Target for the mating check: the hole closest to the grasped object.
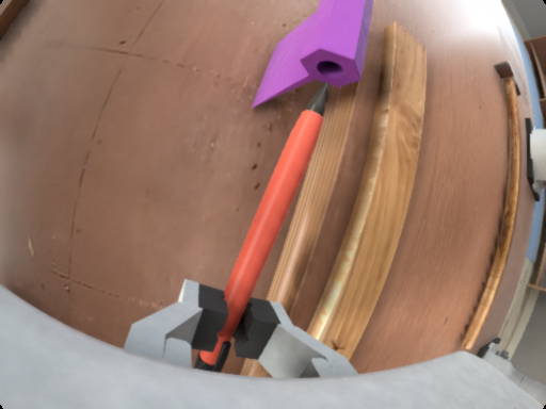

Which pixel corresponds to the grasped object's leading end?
(327, 81)

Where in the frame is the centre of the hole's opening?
(330, 69)

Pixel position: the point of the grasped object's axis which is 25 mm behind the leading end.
(300, 146)

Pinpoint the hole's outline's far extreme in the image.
(328, 76)

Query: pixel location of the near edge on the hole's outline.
(332, 61)

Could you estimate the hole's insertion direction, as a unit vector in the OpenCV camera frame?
[0.29, -0.96, 0.01]

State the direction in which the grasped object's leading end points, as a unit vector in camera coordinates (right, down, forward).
[0.39, -0.92, -0.08]

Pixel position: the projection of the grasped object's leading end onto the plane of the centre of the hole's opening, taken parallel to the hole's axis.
(330, 70)

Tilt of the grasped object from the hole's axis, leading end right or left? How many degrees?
6.2° right

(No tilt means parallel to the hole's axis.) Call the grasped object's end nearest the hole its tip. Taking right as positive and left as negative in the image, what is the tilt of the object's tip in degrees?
6.2°

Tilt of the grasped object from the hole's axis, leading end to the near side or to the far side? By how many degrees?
4.4° to the near side

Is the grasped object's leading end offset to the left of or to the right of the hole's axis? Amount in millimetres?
0.1 mm right

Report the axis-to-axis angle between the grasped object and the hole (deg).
7.6
